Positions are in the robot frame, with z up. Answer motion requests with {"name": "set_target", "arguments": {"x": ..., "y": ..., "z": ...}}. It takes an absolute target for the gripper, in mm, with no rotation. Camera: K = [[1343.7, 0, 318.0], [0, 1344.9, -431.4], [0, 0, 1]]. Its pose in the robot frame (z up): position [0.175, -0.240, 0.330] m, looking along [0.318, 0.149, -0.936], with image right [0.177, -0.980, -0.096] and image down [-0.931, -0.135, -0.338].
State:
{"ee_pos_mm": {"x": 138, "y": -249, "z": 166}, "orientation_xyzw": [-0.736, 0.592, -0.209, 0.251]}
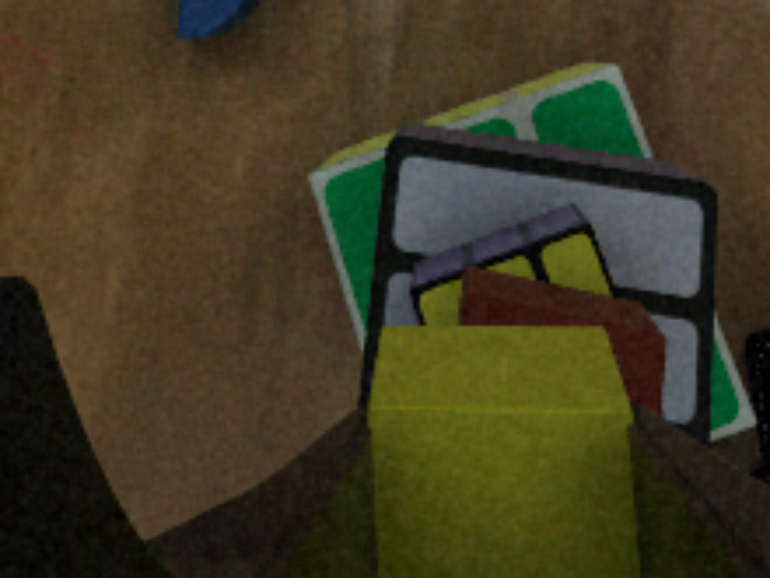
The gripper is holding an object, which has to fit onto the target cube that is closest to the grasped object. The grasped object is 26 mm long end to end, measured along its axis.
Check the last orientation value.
[-0.736, 0.592, -0.209, 0.251]
